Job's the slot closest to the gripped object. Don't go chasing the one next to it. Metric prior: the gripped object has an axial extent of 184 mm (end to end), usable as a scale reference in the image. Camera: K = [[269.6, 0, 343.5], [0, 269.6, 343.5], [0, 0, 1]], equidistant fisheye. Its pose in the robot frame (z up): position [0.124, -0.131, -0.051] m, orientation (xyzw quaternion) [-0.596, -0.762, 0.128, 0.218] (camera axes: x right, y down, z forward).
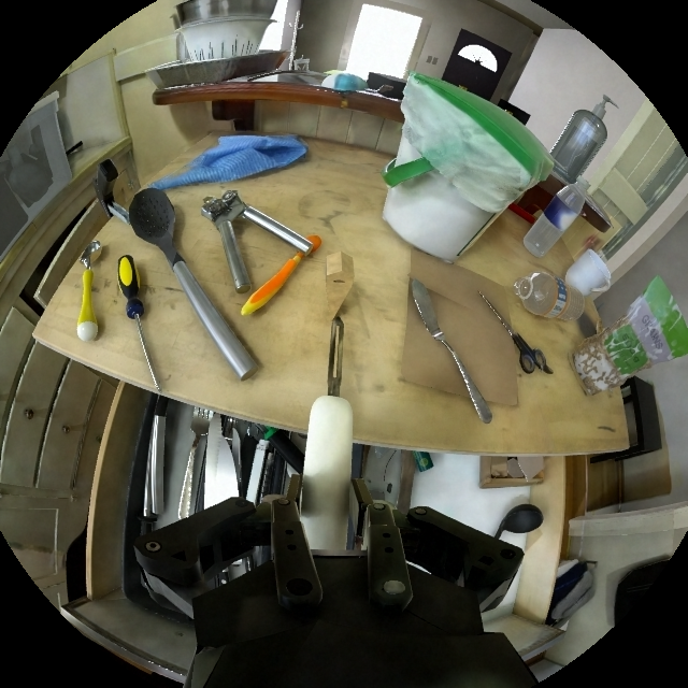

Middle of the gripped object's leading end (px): (338, 316)
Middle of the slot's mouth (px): (339, 281)
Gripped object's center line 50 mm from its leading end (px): (333, 372)
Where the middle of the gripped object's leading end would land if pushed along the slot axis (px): (337, 284)

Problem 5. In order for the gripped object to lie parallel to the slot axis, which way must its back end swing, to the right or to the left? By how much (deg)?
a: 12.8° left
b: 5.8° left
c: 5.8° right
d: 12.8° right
c

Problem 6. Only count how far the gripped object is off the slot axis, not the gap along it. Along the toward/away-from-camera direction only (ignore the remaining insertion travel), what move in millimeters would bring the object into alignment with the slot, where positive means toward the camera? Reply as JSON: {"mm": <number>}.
{"mm": 5}

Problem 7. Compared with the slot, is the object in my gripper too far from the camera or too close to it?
It's too far from the camera.

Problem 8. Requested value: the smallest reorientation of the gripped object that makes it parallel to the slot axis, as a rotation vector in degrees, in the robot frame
[-1, 3, 7]

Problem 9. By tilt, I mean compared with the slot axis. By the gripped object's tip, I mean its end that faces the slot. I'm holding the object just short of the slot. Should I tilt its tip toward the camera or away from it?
Toward the camera.

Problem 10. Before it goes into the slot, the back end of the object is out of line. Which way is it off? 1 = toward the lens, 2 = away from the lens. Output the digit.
1

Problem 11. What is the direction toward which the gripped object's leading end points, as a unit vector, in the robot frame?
[-0.99, -0.13, -0.06]
